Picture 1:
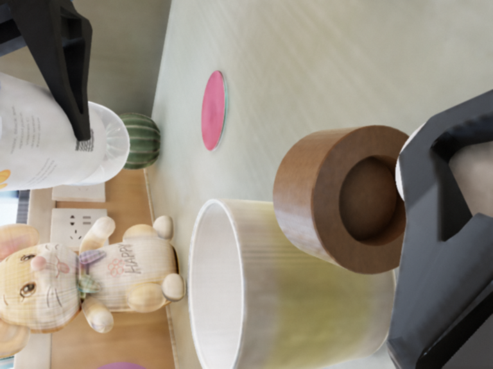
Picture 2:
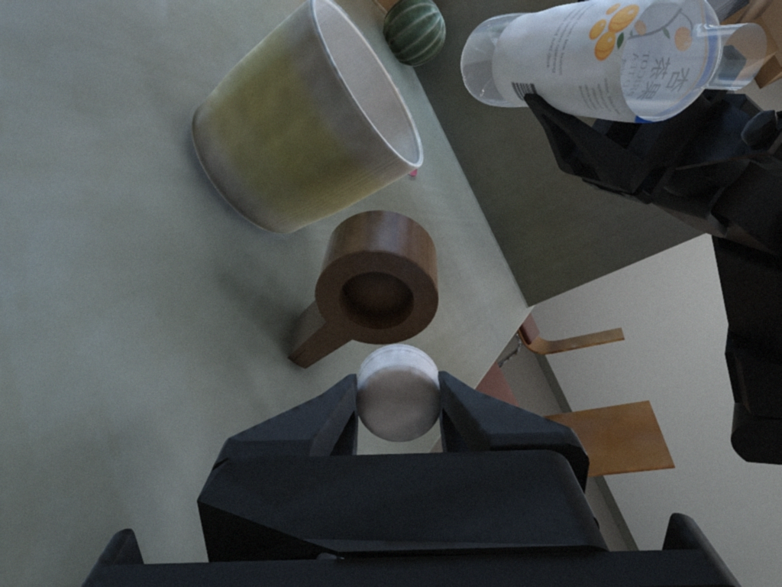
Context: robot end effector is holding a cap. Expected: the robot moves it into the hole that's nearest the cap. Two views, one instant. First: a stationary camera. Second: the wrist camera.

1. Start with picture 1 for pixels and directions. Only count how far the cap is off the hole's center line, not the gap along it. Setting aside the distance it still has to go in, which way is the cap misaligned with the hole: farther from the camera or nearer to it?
Nearer
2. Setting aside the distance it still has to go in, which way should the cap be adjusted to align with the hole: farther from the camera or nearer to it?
Farther
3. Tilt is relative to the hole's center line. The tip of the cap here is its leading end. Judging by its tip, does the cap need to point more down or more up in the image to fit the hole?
down
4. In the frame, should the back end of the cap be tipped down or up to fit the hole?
up
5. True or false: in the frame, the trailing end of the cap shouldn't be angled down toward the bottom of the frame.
True
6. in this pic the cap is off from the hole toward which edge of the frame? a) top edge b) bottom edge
a
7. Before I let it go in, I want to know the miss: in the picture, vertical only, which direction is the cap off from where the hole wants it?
Up
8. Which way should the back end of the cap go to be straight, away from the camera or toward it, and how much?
Away from the camera, 17 degrees.
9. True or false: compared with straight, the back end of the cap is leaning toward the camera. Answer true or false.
true
